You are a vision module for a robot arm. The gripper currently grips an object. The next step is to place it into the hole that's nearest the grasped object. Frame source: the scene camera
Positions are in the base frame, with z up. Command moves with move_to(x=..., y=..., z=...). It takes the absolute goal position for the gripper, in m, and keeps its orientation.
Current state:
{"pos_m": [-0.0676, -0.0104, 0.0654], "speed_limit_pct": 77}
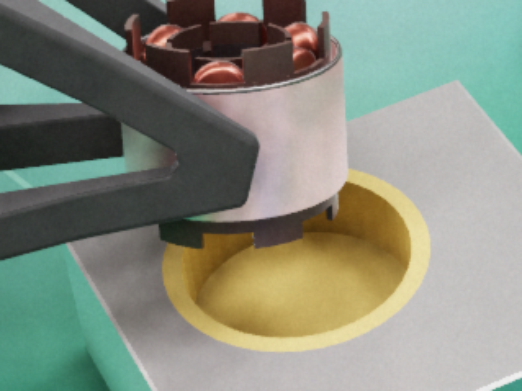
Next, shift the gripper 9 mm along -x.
move_to(x=-0.0766, y=-0.0104, z=0.0654)
